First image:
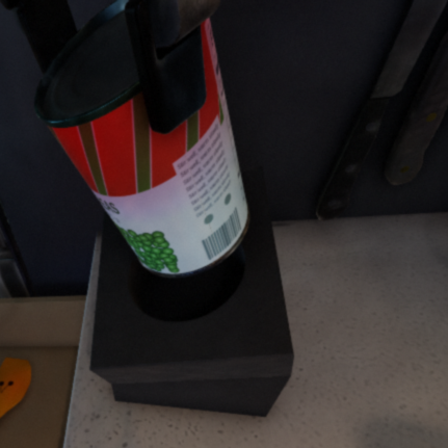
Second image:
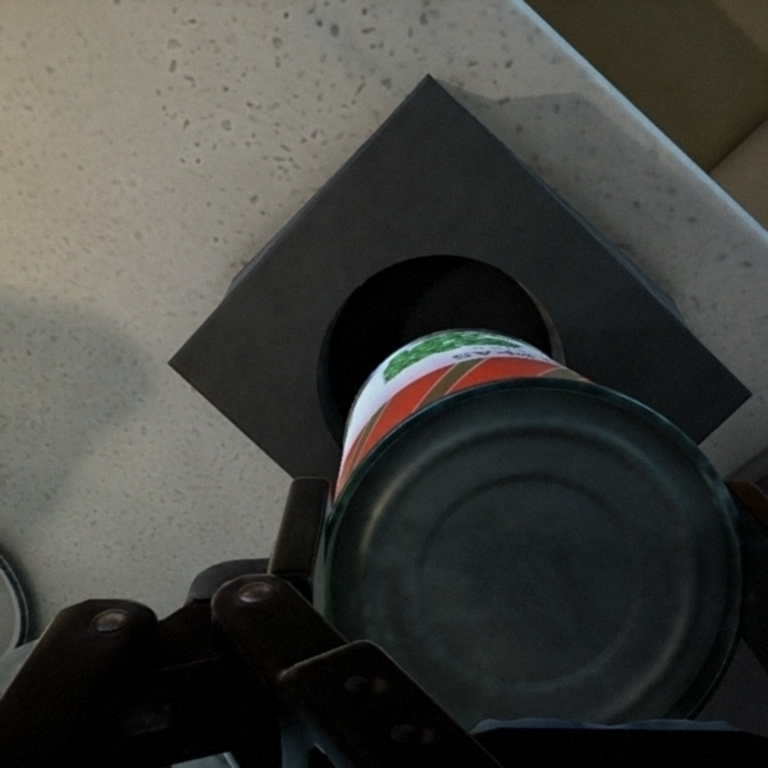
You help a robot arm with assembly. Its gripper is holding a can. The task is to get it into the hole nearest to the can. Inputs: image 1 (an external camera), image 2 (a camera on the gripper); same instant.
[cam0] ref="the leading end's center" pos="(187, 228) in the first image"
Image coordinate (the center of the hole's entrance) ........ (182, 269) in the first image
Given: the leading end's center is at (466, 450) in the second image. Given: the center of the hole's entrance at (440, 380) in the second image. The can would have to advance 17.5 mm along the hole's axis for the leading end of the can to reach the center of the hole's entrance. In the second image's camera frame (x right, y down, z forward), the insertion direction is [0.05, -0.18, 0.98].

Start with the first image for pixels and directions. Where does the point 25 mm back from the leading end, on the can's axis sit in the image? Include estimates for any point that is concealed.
(176, 202)
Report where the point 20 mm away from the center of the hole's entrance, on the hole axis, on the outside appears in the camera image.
(175, 252)
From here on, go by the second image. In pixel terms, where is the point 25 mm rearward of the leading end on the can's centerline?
(475, 470)
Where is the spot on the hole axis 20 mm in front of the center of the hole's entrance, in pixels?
(441, 392)
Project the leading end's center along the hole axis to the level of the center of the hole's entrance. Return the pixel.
(463, 436)
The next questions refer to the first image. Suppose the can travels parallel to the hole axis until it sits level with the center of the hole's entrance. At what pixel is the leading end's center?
(193, 244)
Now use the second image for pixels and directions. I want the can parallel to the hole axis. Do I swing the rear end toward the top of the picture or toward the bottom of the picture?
Down
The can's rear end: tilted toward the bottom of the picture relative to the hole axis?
No
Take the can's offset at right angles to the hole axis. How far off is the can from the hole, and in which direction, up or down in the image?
18.6 mm down
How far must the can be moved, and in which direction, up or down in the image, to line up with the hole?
18.6 mm up
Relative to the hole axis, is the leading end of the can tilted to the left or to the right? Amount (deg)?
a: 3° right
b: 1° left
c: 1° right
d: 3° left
d
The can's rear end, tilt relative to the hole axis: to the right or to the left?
Right
